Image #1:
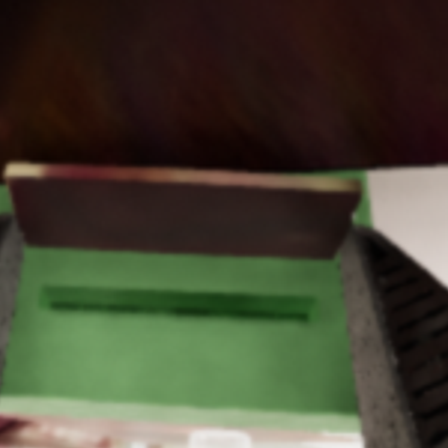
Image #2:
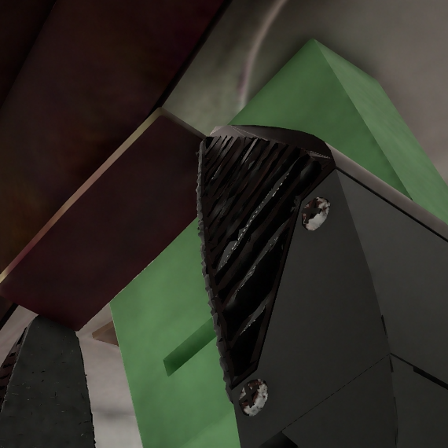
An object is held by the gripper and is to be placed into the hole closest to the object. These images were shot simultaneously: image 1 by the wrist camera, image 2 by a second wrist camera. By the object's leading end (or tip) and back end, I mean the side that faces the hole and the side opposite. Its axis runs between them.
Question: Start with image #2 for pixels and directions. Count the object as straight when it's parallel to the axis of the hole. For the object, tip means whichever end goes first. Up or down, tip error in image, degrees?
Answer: Down 7°

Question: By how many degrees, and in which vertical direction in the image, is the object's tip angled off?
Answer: 7° down

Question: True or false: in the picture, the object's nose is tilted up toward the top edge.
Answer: False

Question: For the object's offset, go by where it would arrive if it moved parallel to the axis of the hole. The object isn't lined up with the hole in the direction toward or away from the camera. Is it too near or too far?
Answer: Too far

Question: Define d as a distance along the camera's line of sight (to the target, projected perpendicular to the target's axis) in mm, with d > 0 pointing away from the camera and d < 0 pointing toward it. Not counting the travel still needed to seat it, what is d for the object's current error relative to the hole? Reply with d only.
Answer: 1.8

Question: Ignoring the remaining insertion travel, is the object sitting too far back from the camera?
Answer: Yes.

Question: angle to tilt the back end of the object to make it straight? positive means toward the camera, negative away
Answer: +7°

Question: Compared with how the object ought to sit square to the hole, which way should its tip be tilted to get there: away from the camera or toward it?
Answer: Away from the camera

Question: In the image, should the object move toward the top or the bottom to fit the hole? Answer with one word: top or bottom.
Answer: bottom

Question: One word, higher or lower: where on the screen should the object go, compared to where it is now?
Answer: lower

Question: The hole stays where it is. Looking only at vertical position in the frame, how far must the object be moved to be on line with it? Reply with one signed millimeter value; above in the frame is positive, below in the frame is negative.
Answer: -1.5 mm
